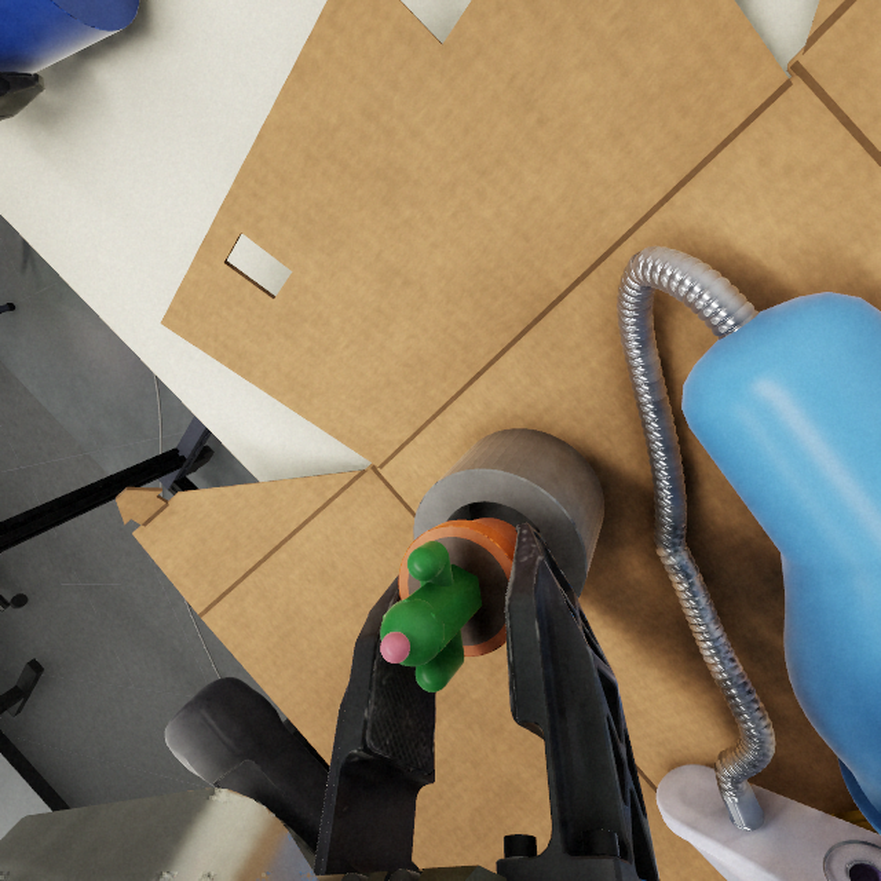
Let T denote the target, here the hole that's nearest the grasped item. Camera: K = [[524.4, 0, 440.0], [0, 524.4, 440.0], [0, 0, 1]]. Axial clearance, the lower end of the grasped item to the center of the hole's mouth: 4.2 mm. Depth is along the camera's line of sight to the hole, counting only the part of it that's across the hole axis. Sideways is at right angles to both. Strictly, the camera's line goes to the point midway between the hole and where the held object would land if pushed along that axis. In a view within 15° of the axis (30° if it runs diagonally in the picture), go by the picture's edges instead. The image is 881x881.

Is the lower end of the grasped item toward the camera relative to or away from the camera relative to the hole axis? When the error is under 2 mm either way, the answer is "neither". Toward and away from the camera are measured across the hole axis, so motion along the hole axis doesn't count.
neither
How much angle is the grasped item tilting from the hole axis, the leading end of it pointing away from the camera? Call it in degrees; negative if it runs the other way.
14.4
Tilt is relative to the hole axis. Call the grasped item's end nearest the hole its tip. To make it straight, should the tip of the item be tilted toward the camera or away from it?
The tip should be tilted 14.4° toward the camera.
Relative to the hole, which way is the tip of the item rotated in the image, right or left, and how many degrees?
Right, 7.0 degrees
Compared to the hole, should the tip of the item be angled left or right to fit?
Left.
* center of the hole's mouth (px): [493, 553]
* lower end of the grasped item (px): [491, 560]
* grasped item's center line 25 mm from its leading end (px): [462, 586]
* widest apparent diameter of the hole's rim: 117 px
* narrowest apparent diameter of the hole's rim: 91 px
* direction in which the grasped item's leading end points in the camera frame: [0.40, -0.07, 0.91]
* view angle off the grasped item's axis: 24.6°
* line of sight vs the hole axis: 37.2°
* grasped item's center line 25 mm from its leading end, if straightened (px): [462, 609]
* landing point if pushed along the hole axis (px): [495, 553]
